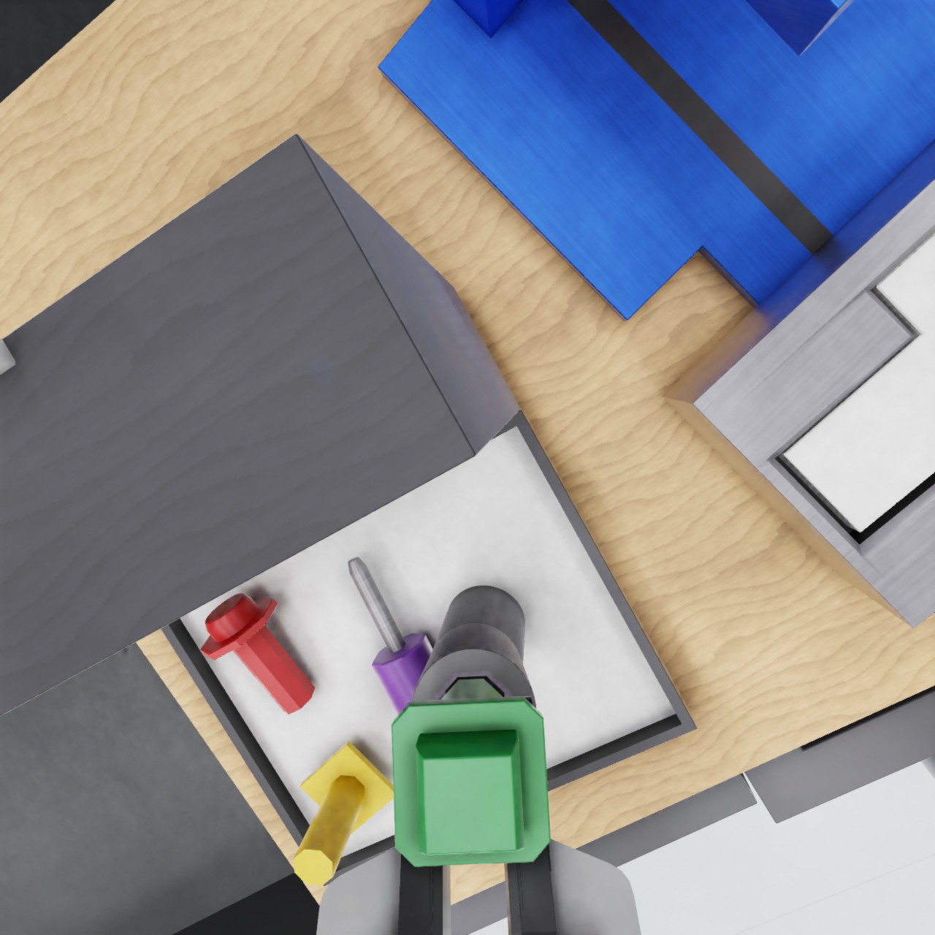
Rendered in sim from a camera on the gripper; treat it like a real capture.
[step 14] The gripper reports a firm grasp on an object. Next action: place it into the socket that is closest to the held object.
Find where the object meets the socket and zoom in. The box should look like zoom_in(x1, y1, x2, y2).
zoom_in(320, 620, 570, 870)
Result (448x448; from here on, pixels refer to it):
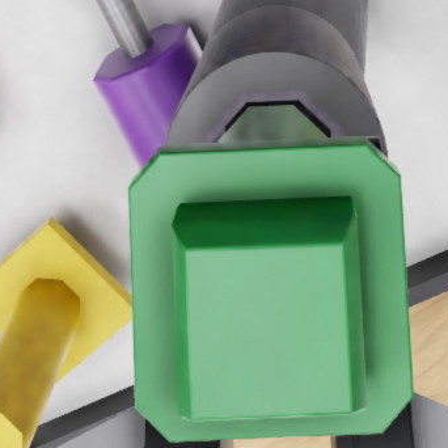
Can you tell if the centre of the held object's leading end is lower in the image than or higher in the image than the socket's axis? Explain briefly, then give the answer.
Leading end at (273, 161), socket at (275, 166)
Gap along the axis ≈ 10.4 mm
Pushed straight in, it lands at (274, 140)
Its miss has a component of 26.3 px up in the image
Scale that way ≈ 8.1 px/mm
Offset = 26.3 / 8.1 = 3.2 mm
Final answer: Higher
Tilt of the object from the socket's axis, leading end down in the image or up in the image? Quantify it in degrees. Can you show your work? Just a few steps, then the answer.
Leading end at (273, 161)
30 mm back along its center line: (270, 253)
If it were straight, that would be at (269, 246)
The difference has a component of 6.5 px down in the image
At about 11.41 px/mm, that's 6.5 / 11.41 = 0.6 mm
Its back end leans asin(0.6 / 30) = 1° that way, so its leading end points up in the image
Final answer: 1° up
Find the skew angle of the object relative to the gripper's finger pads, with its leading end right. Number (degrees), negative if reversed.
0
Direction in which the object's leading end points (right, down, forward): [0.02, 0.11, 0.99]
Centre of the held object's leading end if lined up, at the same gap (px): (274, 189)
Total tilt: 1°
